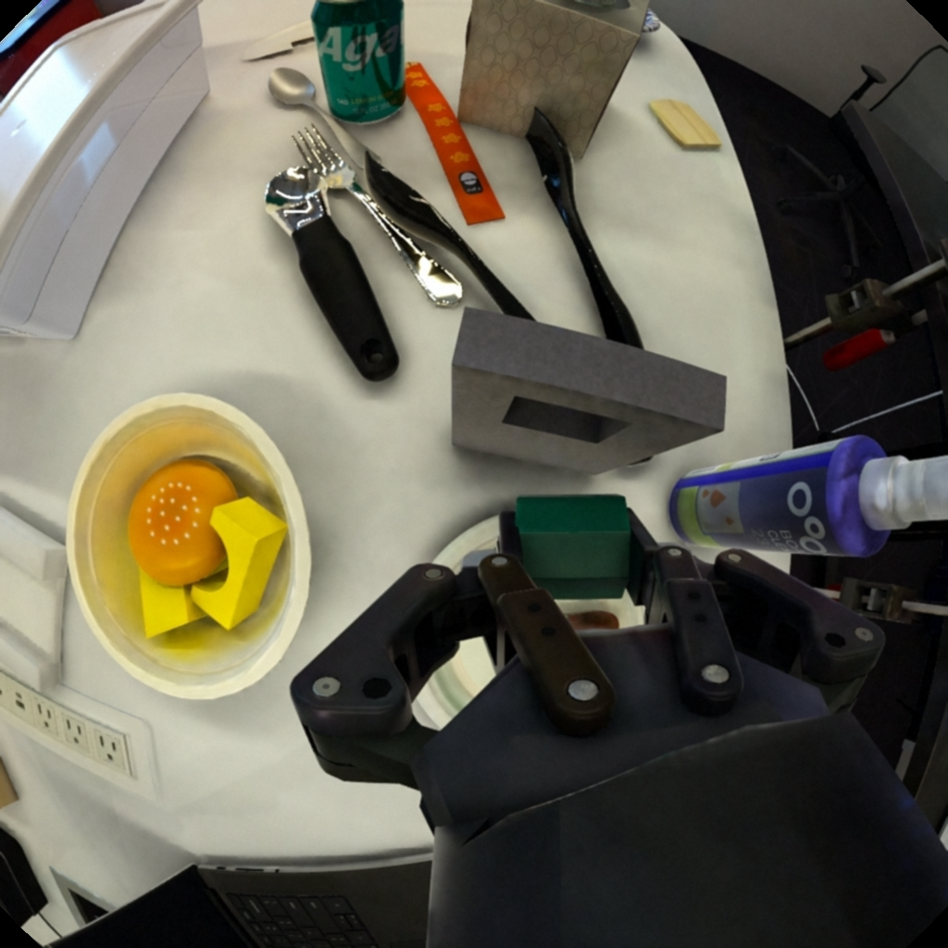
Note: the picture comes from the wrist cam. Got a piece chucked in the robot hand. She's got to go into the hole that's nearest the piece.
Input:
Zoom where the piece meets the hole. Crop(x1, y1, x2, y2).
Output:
crop(450, 320, 770, 640)
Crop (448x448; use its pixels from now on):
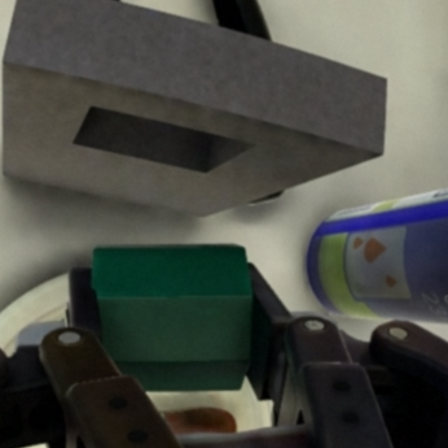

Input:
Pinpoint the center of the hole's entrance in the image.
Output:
[156, 143]

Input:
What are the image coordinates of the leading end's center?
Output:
[168, 245]

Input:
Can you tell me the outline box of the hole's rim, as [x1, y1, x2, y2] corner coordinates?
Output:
[71, 105, 257, 173]

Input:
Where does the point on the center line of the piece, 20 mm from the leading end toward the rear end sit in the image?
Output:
[167, 319]

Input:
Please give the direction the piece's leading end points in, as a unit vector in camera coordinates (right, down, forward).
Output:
[-0.01, -1.00, -0.01]

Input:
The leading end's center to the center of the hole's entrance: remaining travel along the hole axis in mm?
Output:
24.6 mm

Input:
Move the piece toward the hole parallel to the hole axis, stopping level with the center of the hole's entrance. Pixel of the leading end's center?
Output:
[182, 157]

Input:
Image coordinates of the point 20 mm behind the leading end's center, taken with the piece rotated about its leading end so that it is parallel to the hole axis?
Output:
[154, 319]

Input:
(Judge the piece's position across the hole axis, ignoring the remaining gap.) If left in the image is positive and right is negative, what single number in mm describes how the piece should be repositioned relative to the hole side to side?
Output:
+7.5 mm

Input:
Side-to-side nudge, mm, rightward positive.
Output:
-7.5 mm

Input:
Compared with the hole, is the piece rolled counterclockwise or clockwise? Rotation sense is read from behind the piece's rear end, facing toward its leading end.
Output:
Counterclockwise

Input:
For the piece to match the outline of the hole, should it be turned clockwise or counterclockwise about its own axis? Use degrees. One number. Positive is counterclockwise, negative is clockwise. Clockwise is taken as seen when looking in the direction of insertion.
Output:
-11

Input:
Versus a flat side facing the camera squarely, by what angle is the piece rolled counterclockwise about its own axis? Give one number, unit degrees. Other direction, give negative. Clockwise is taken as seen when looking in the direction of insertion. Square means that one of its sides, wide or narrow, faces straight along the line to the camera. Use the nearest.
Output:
-4

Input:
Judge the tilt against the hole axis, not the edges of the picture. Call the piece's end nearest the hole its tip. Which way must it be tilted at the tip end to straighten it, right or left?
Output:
right

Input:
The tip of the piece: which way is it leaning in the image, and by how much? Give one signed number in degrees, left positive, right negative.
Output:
10°

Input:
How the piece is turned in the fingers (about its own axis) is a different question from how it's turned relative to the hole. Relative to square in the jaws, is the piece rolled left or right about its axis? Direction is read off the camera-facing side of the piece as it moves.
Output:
Left

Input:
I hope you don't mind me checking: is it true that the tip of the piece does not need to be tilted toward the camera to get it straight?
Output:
Yes

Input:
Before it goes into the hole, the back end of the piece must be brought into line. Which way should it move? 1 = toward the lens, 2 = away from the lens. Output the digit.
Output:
1

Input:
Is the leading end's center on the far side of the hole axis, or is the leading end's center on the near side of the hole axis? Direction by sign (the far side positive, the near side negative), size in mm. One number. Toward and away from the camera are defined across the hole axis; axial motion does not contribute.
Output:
10.0

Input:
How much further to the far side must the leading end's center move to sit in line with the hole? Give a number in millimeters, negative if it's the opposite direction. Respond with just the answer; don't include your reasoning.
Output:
-10.0

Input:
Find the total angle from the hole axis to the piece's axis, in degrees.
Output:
14°
